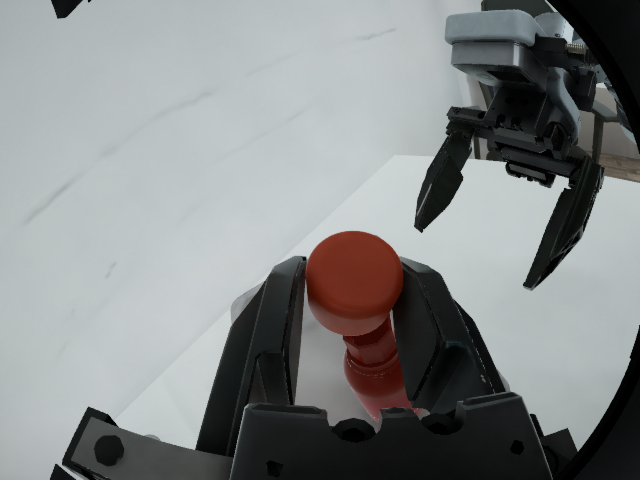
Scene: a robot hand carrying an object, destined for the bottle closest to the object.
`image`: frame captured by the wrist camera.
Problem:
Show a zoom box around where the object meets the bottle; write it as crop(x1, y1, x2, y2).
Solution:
crop(210, 190, 480, 460)
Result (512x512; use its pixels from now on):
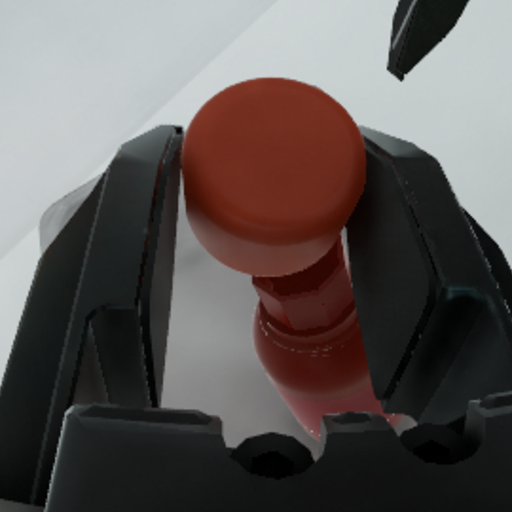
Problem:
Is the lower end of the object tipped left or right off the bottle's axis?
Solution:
left
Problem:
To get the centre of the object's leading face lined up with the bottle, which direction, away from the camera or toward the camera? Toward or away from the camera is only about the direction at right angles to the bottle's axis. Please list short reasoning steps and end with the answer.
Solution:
Lower end at (266, 200), bottle at (297, 258)
Gap along the axis ≈ 35.9 mm
Pushed straight on, it lands at (307, 297)
Its miss has a component of 40.4 px toward the camera
Scale that way ≈ 3.31 px/mm
Offset = 40.4 / 3.31 = 12.2 mm
Answer: away
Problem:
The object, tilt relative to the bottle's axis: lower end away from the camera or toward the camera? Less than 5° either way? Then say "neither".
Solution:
away
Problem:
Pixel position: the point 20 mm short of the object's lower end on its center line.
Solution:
(277, 148)
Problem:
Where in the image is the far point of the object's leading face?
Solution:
(246, 132)
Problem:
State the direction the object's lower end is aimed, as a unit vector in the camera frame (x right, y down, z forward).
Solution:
[0.00, 0.57, 0.82]
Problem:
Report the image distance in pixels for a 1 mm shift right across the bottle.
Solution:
4.1
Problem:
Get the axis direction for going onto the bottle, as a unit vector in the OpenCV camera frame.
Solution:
[0.34, 0.76, 0.55]
